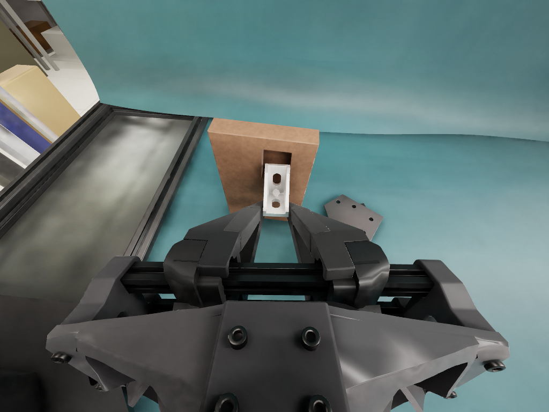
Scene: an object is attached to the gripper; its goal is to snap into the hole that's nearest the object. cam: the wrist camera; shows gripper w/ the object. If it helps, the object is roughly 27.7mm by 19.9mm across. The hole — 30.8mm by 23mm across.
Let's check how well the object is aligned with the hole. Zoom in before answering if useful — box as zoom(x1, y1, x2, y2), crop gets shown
zoom(240, 120, 340, 220)
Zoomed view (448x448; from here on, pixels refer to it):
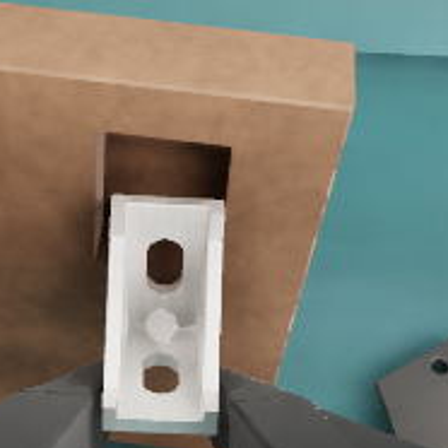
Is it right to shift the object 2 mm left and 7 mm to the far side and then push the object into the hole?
No. That move goes the wrong way. Swing the object's rear end 4° left and 17° to the far side, pivoting on its leading end. Shift the object 2 mm left and 7 mm to the near side. Then push it straight in.
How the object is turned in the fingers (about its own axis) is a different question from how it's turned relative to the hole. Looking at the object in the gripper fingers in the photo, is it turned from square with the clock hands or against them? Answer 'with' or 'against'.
with
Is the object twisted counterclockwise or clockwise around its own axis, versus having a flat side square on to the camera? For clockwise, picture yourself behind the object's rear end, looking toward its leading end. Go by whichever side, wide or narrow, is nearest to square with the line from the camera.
Clockwise
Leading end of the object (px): (163, 267)
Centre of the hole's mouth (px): (159, 208)
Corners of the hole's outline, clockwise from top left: (92, 130), (236, 147), (215, 275), (94, 260)
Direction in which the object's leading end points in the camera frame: [0.02, -0.64, 0.77]
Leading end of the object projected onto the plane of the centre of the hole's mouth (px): (168, 240)
